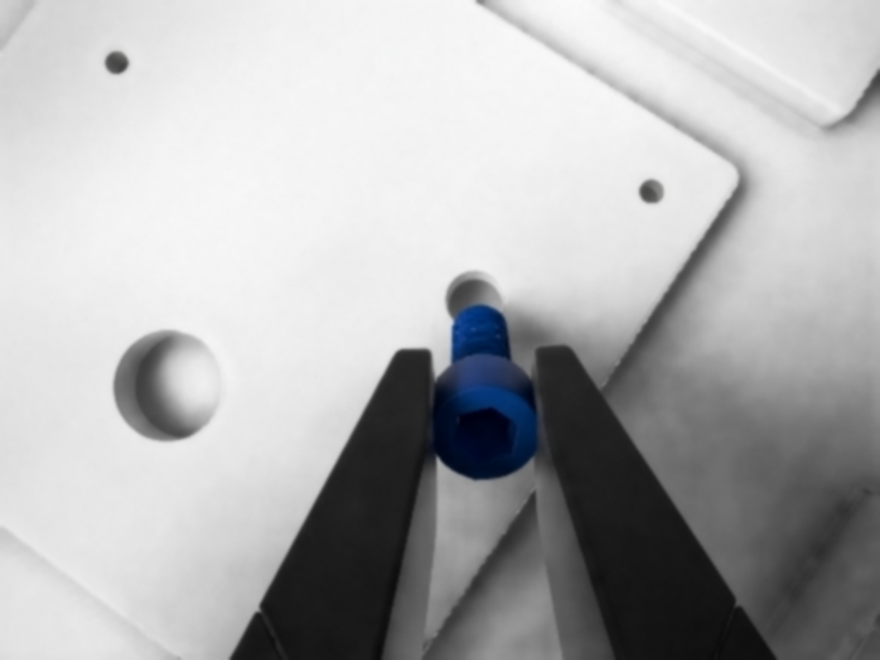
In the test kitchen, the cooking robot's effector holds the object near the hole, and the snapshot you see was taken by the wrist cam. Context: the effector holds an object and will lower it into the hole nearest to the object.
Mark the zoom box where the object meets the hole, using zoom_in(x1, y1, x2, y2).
zoom_in(390, 160, 700, 470)
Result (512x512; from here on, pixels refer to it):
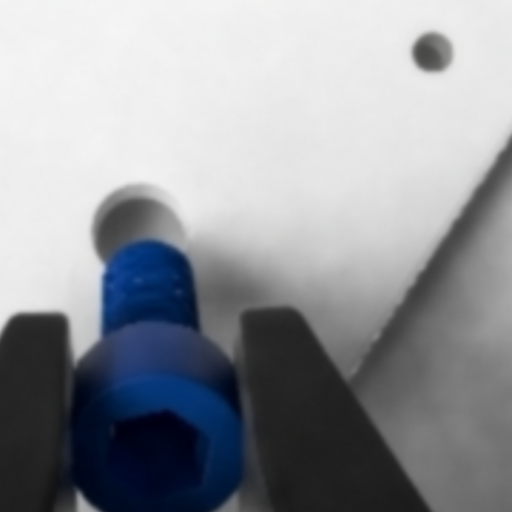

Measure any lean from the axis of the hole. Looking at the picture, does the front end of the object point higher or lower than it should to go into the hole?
higher

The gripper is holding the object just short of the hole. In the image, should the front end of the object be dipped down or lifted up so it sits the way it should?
down

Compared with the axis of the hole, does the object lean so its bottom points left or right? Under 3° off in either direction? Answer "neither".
neither

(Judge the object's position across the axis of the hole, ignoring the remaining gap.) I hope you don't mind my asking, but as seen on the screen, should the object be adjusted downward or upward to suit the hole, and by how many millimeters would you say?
Upward, 4.9 mm

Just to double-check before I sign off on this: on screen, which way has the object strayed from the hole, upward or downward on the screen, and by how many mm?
Downward, 4.9 mm

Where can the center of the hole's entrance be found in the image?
(141, 231)

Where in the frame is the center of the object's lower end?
(147, 279)

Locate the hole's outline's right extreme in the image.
(189, 230)

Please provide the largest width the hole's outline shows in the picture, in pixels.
96 px

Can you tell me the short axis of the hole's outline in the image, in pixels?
94 px

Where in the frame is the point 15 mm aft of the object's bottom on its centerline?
(152, 362)

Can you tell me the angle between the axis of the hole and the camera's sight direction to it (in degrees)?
6°

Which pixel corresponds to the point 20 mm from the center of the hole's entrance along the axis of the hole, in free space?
(140, 201)

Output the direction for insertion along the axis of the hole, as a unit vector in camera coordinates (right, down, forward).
[0.05, 0.07, 1.00]

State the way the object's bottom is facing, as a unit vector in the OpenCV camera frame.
[0.03, -0.43, 0.90]

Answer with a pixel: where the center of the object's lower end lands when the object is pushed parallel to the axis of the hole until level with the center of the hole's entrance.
(147, 283)

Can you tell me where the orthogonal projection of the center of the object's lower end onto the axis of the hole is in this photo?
(141, 224)

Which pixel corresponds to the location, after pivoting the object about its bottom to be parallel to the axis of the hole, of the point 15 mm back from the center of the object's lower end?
(148, 264)
